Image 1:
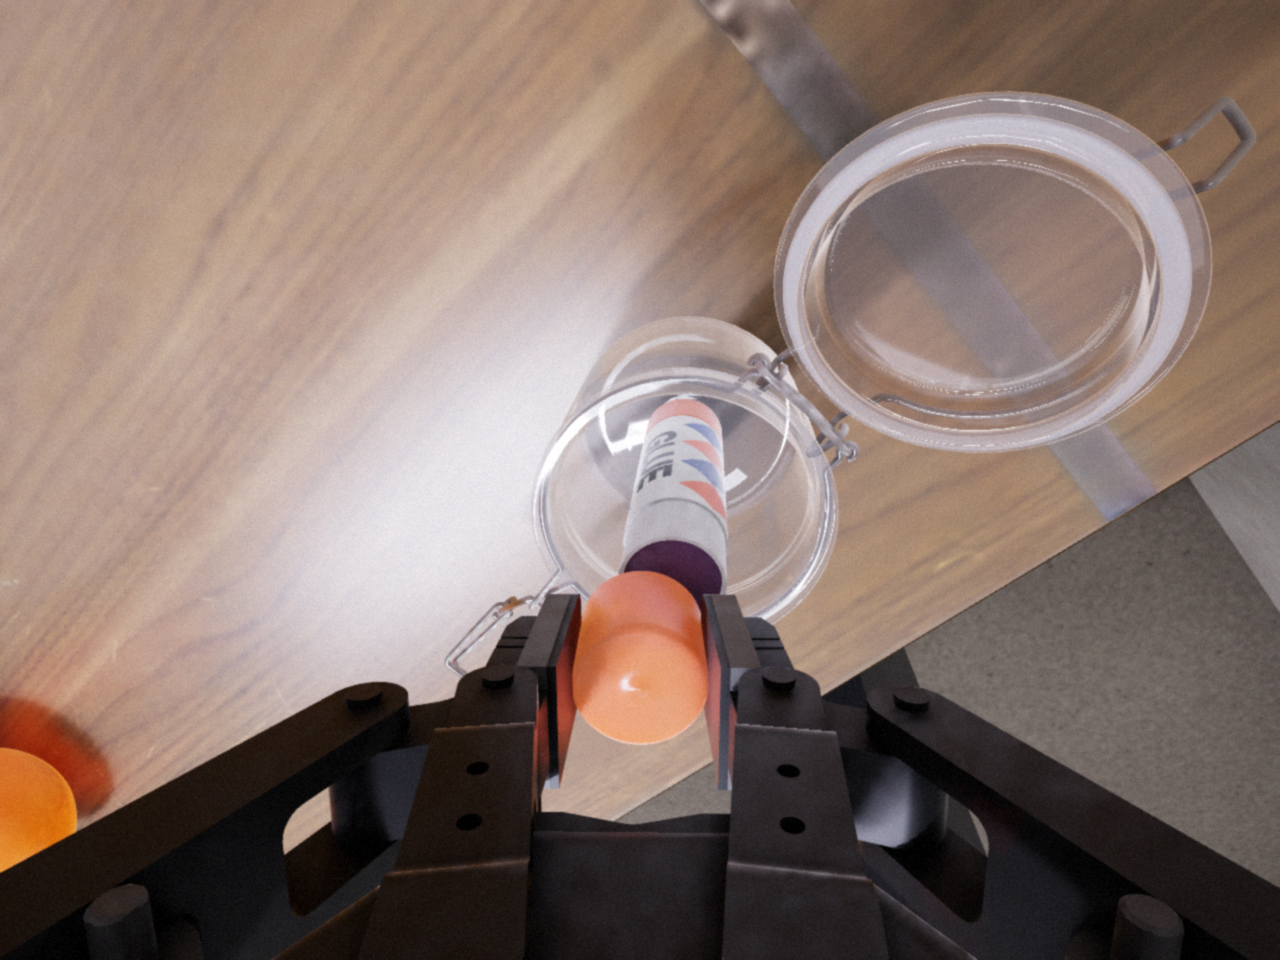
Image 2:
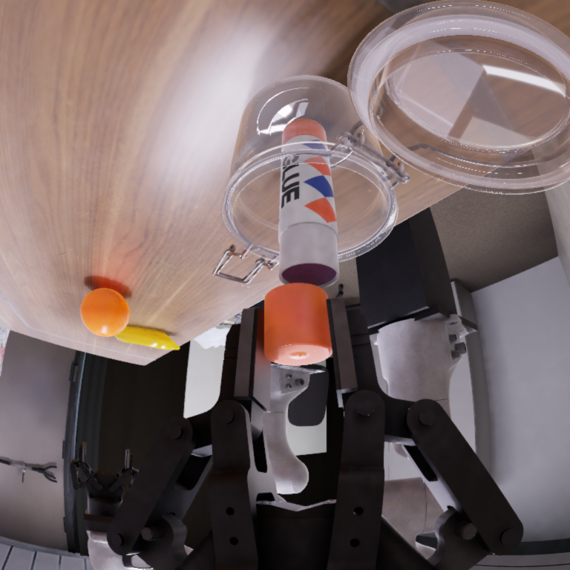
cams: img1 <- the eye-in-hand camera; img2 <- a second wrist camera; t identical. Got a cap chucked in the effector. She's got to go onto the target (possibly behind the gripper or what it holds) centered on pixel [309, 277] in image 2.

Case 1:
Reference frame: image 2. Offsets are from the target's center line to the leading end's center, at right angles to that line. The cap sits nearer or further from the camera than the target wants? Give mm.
Further, 7.5 mm.
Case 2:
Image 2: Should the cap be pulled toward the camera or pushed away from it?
pulled
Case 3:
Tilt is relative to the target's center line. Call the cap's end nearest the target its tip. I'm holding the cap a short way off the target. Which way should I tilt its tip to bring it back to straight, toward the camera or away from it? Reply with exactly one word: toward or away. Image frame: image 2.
toward
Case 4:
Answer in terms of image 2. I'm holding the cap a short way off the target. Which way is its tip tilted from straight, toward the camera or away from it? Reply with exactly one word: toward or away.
away
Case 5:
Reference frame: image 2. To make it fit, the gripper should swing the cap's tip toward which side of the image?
Right
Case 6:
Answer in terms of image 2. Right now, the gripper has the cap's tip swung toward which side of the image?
Left
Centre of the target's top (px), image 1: (671, 584)
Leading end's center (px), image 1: (641, 625)
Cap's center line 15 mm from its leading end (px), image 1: (640, 661)
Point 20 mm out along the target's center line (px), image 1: (667, 637)
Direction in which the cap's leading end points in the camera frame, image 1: [0.01, -0.30, 0.96]
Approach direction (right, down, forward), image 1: [0.08, -0.41, 0.91]
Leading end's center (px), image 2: (296, 300)
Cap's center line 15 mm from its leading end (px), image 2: (297, 332)
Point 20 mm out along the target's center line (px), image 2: (309, 323)
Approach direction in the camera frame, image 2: [0.02, -0.90, 0.43]
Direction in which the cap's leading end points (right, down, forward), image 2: [-0.03, -0.83, 0.55]
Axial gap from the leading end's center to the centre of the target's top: 0.0071 m
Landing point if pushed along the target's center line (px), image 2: (296, 285)
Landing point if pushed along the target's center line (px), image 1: (644, 607)
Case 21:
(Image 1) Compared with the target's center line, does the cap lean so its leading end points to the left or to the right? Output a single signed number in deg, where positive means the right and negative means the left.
-3.3
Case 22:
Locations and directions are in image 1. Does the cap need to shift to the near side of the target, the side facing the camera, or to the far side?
near
